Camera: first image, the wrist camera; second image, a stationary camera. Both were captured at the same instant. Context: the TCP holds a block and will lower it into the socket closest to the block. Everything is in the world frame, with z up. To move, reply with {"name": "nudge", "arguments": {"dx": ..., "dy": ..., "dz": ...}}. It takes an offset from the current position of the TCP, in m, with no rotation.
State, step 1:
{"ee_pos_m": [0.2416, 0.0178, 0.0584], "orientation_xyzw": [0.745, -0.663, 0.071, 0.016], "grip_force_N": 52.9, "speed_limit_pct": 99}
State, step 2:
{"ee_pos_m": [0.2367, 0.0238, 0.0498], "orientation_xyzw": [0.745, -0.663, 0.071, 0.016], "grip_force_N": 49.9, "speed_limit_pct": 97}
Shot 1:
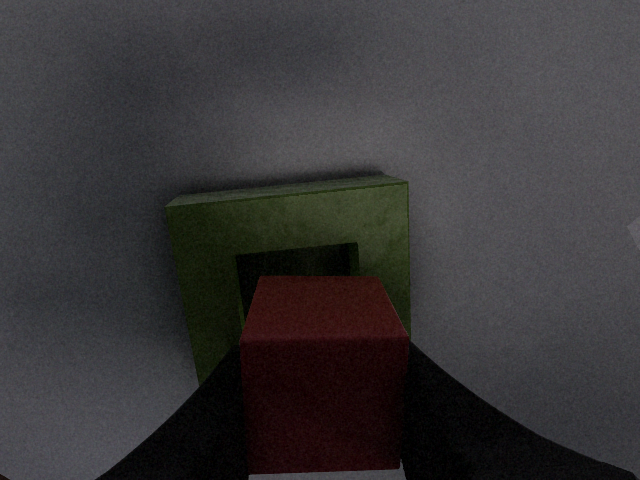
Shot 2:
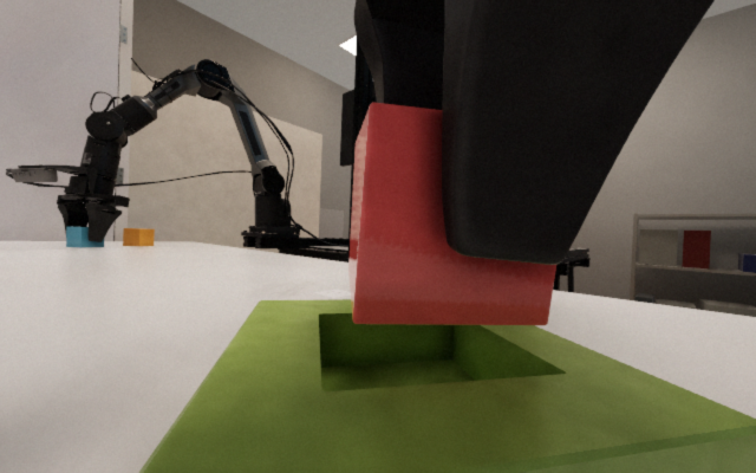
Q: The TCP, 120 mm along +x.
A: {"name": "nudge", "arguments": {"dx": 0.1200, "dy": 0.0000, "dz": 0.0000}}
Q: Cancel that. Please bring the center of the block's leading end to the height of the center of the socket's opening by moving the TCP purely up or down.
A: {"name": "nudge", "arguments": {"dx": 0.0000, "dy": 0.0000, "dz": -0.0096}}
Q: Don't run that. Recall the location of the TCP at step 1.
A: [0.2416, 0.0178, 0.0584]
